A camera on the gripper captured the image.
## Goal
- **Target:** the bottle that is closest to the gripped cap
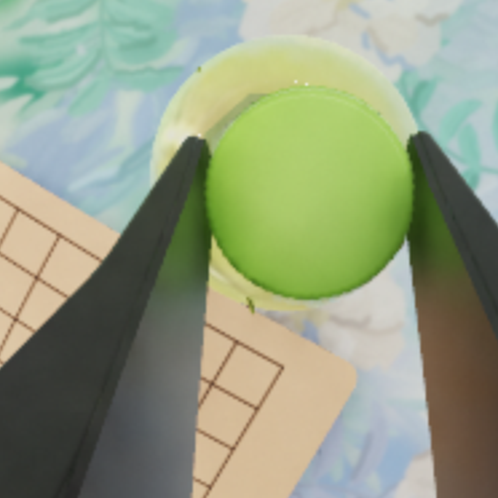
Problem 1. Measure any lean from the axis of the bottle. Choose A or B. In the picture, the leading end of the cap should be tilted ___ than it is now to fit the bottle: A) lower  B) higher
A
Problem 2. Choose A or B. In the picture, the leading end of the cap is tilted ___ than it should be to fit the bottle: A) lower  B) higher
B
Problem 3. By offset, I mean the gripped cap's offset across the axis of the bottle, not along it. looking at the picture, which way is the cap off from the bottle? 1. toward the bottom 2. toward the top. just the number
1
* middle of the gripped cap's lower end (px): [309, 187]
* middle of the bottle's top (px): [277, 168]
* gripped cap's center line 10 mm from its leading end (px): [309, 192]
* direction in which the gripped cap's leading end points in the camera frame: [-0.01, -0.02, 1.00]
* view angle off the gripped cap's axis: 4 deg
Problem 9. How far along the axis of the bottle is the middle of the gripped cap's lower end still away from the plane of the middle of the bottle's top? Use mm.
Can't tell exactly when looking along the axis: roughly 0 to 10 mm. A look from the side would settle it.
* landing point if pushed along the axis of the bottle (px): [309, 187]
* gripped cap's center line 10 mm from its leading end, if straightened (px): [309, 187]
